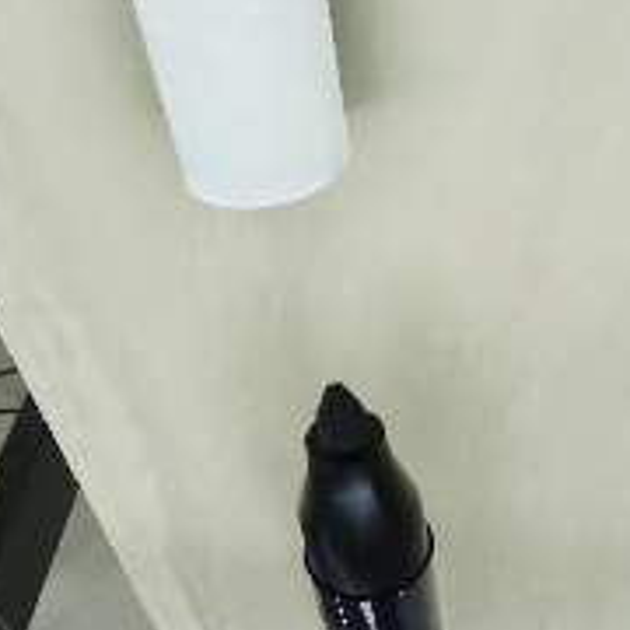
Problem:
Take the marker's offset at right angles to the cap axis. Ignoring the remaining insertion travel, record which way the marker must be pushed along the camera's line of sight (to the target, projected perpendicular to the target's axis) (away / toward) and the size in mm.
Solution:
Away, 10 mm

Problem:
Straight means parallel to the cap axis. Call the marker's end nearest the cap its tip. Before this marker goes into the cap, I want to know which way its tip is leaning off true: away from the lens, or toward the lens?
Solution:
Away from the lens

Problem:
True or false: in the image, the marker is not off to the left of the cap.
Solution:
True
